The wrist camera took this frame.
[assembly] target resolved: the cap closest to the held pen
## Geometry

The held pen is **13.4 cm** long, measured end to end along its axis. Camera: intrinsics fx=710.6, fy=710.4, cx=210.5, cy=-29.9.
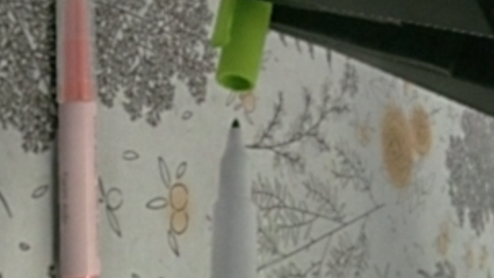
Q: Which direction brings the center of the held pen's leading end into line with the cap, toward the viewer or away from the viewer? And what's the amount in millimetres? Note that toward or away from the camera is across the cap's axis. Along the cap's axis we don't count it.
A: away, 3 mm

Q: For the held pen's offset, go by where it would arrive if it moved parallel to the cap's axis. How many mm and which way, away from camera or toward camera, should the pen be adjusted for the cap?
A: 3 mm away from the camera.

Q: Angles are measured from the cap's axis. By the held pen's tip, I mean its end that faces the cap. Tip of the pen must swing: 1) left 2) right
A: 2

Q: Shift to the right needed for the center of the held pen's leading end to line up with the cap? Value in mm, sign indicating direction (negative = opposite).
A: -2

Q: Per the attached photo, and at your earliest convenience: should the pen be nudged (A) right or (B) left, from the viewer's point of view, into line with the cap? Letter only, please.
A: B

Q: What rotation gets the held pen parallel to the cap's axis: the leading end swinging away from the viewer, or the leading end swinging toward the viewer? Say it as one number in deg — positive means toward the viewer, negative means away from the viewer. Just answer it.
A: 10

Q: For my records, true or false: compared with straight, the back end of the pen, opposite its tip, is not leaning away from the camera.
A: True

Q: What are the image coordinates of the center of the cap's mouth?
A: (235, 82)

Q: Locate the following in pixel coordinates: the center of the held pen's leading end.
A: (235, 118)

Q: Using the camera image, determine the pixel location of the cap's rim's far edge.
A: (234, 89)

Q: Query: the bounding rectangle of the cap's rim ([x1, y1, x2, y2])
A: [220, 74, 251, 89]

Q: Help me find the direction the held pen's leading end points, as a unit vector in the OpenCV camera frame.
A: [0.04, -0.71, 0.70]

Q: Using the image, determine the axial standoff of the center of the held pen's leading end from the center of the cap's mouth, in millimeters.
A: 11 mm

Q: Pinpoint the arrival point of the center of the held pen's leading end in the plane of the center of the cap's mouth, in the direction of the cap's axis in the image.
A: (243, 79)

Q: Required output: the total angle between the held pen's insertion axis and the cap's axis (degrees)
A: 13°
